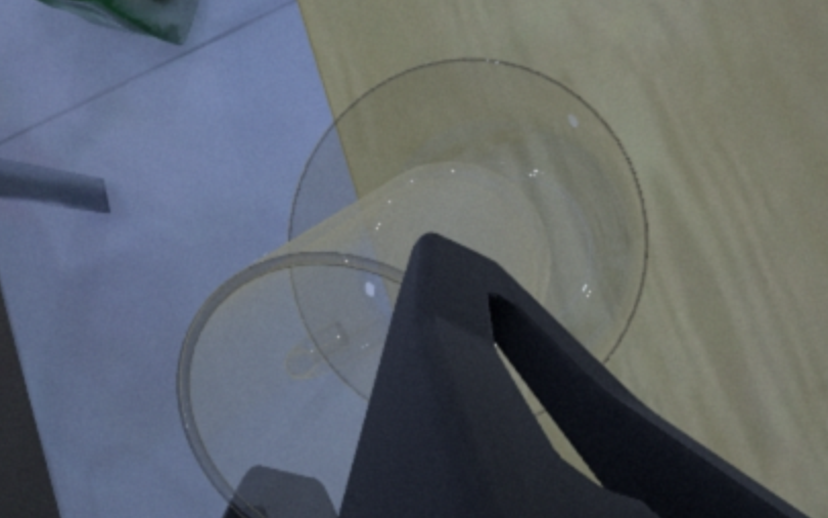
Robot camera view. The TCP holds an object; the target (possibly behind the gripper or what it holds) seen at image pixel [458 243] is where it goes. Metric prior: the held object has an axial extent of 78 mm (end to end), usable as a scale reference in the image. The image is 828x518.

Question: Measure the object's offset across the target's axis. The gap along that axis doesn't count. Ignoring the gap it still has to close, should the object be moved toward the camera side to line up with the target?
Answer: No
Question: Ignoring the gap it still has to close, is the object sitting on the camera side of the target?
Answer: Yes
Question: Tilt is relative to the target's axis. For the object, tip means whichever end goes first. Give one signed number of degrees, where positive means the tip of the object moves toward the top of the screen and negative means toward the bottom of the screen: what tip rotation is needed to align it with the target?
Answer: -21
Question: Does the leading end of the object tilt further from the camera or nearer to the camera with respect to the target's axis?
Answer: further
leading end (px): (455, 254)
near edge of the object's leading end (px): (550, 266)
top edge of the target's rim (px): (487, 63)
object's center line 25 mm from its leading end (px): (429, 292)
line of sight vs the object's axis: 23°
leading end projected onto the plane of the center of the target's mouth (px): (474, 257)
